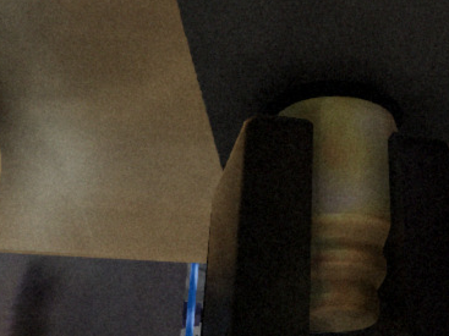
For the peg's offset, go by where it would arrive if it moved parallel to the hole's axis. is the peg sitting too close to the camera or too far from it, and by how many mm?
too close to the camera, 4.6 mm

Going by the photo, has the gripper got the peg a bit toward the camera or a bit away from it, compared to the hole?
A bit toward the camera, 4.6 mm.

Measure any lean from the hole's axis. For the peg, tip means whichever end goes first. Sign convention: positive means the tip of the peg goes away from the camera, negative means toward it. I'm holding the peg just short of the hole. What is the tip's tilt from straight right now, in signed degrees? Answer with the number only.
-8

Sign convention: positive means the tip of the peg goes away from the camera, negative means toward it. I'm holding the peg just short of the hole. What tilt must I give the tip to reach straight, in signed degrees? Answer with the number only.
8
